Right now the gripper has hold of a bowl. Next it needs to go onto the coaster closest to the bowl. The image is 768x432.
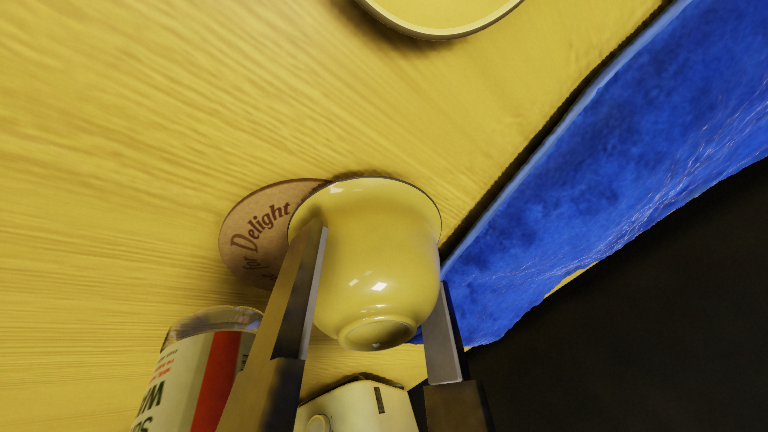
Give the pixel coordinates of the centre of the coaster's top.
(310, 248)
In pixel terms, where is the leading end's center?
(367, 239)
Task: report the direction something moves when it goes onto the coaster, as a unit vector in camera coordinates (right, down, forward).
[-0.29, -0.62, 0.73]
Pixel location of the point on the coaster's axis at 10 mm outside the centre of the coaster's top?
(311, 260)
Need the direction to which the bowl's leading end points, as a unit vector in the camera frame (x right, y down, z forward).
[-0.14, -0.66, 0.74]
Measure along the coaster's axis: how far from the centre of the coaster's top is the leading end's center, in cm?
0.98 cm
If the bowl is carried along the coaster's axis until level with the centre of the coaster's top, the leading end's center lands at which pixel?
(363, 229)
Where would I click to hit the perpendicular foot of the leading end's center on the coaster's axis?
(311, 260)
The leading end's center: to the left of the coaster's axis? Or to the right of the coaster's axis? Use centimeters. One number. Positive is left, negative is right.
-3.44
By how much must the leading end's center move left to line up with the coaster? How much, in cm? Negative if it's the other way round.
3.44
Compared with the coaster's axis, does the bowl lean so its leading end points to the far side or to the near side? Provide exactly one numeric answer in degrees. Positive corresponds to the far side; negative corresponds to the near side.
-1.2
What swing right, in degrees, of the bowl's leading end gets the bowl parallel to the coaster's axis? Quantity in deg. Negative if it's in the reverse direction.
-9.1
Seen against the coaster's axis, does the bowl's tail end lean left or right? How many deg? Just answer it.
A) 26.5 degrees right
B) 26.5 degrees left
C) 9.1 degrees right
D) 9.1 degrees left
D
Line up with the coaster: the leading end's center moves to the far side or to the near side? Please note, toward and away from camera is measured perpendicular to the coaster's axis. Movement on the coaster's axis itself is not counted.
Far side
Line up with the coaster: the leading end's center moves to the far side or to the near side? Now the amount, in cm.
Far side, 0.65 cm
